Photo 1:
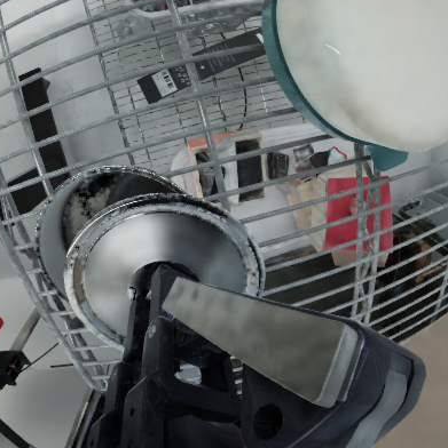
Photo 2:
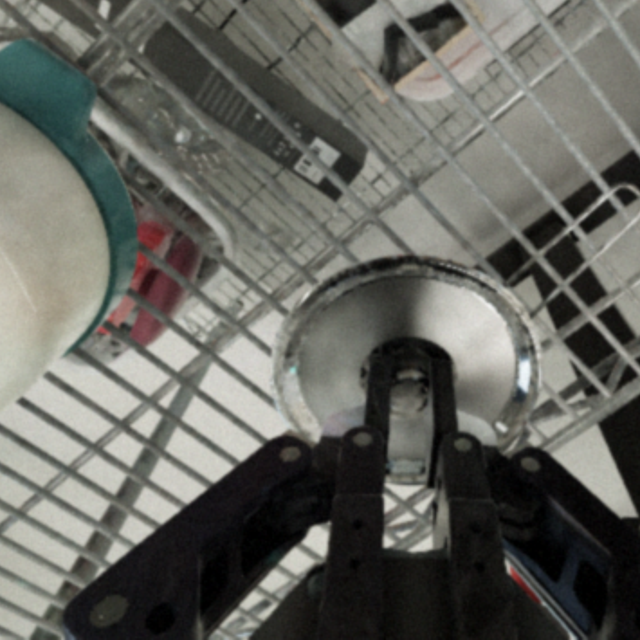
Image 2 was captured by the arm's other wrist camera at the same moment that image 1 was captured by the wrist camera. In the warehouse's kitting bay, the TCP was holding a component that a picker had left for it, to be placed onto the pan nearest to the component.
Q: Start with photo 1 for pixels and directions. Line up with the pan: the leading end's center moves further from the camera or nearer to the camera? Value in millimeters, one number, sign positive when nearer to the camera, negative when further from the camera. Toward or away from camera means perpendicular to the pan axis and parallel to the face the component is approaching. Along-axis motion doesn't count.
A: 3
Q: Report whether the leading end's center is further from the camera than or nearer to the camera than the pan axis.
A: Further
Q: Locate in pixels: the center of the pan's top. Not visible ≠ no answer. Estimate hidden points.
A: [120, 258]
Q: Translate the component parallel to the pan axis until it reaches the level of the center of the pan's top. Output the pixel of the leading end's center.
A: [164, 271]
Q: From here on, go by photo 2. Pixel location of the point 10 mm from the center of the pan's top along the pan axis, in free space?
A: [417, 414]
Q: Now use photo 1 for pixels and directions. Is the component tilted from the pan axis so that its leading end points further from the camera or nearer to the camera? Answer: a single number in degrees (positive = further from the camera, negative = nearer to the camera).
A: 0
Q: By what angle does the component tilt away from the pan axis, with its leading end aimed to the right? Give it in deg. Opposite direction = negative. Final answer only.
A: -1
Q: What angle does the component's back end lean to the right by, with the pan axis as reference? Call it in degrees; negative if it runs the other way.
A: 1
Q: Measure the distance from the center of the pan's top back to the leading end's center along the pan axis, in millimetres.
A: 15
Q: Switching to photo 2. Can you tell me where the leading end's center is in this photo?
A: [408, 371]
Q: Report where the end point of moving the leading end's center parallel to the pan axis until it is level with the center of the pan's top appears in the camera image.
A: [409, 347]
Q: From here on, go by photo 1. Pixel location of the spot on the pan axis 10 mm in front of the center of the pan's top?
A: [117, 268]
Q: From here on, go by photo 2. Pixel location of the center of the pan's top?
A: [417, 397]
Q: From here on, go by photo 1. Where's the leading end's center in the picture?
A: [164, 287]
